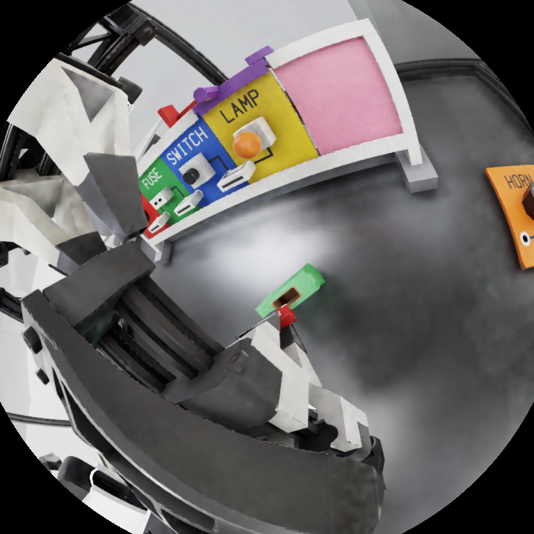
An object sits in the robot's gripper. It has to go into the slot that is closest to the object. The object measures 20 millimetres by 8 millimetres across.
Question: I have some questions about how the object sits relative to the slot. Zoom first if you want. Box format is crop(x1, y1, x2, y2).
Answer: crop(230, 270, 330, 370)
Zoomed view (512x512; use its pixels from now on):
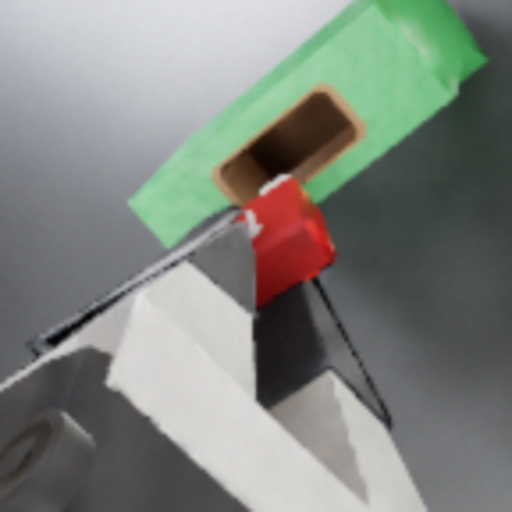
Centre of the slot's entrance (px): (287, 154)
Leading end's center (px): (239, 202)
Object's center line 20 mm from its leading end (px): (253, 267)
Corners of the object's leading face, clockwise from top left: (190, 228), (284, 169), (289, 176), (195, 235)
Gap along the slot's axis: 0.0053 m
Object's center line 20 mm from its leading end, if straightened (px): (201, 259)
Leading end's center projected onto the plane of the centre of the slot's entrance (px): (248, 189)
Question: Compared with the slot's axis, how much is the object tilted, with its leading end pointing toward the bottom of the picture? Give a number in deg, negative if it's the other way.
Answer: -2
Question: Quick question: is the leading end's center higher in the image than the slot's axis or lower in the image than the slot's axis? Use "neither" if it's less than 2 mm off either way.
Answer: Lower
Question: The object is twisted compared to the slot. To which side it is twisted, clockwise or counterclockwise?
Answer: Clockwise
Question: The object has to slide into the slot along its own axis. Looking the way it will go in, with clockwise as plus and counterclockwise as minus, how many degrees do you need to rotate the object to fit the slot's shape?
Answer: -9°
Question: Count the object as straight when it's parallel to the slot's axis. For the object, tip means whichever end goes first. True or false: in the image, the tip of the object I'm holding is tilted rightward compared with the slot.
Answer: False
